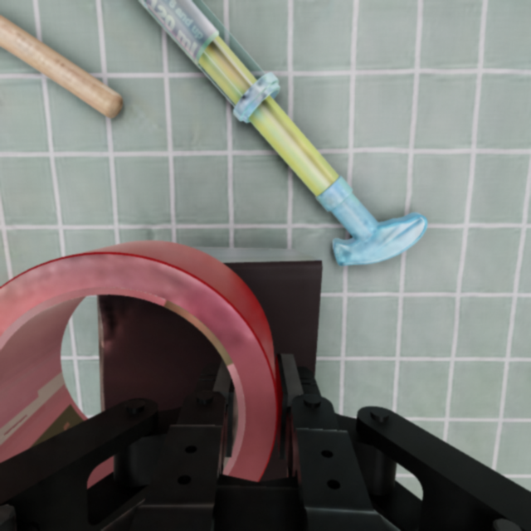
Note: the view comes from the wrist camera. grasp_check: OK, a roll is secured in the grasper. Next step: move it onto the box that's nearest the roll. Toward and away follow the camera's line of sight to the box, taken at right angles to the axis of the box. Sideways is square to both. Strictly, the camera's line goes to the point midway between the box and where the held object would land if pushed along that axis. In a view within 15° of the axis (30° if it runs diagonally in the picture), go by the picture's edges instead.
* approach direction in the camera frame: [0.02, -0.20, 0.98]
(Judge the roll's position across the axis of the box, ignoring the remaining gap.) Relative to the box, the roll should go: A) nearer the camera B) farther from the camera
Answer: B
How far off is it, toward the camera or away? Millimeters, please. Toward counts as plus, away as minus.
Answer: +3.0 mm
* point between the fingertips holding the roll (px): (257, 383)
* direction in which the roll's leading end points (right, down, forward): [-0.03, -0.16, 0.99]
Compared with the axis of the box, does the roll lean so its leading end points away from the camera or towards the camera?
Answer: away
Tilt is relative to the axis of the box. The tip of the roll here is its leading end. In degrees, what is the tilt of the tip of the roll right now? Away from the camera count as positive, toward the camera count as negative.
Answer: +3°
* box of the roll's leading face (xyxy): [30, 240, 273, 470]
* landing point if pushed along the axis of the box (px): (156, 356)
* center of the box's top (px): (206, 386)
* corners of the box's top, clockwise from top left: (91, 256), (323, 266), (307, 500), (103, 490)
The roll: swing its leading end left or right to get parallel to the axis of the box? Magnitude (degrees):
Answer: right, 1 degree
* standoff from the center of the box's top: 4.6 mm
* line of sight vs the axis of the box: 30 degrees
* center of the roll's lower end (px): (153, 361)
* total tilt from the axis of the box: 3 degrees
